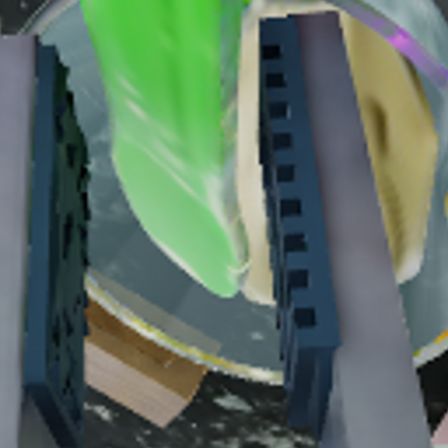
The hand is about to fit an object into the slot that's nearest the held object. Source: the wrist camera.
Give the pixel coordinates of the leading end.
[188, 263]
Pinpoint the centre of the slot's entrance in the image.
[119, 321]
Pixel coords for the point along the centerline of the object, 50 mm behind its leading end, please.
[175, 181]
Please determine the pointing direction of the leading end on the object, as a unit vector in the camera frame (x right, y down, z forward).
[0.03, 0.27, 0.96]
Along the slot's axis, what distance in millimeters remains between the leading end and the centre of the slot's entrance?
Hard to tell from nearly end-on: roughly 36 to 60 mm. A look from the side would help.
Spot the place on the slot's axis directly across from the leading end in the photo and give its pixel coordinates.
[135, 267]
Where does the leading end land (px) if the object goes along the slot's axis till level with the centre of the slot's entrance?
[161, 317]
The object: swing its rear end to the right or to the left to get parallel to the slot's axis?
Right
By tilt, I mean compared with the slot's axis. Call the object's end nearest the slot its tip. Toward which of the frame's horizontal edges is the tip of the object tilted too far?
Toward the top edge
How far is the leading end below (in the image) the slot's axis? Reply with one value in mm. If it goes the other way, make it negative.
-1.3
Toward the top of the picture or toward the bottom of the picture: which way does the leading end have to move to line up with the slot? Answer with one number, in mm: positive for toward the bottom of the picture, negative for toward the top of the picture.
1.3
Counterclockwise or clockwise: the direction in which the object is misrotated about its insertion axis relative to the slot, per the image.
clockwise
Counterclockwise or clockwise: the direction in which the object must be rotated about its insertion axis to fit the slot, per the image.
counterclockwise
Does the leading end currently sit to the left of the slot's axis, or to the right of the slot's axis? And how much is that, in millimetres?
Right, 10.8 mm
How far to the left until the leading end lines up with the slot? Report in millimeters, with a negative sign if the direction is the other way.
10.8
